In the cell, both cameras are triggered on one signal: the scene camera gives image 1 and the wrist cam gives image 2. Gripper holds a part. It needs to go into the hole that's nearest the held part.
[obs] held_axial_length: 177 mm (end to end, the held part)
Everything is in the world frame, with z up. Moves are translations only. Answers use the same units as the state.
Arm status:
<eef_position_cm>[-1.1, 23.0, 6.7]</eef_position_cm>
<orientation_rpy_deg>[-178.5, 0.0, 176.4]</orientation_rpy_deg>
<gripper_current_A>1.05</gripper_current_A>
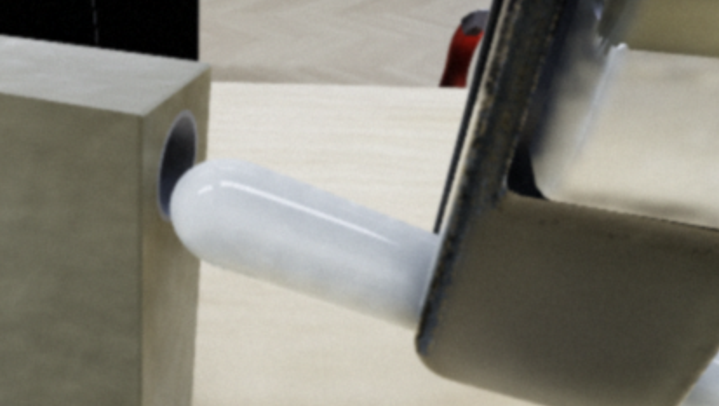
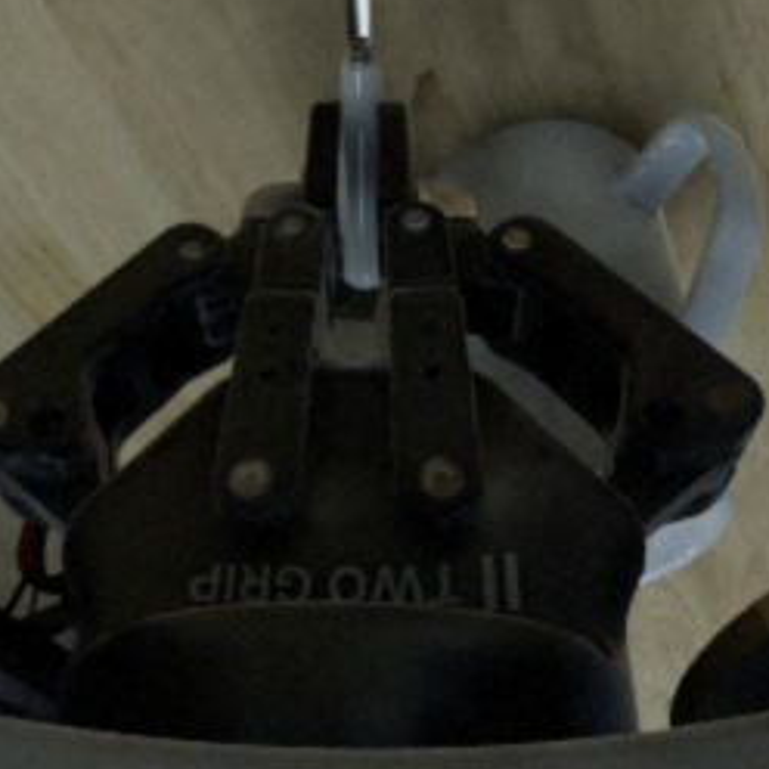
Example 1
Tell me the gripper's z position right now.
6.7 cm
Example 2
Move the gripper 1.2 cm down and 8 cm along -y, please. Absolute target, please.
[-1.1, 15.0, 5.5]
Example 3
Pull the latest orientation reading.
[-178.5, 0.0, 176.4]
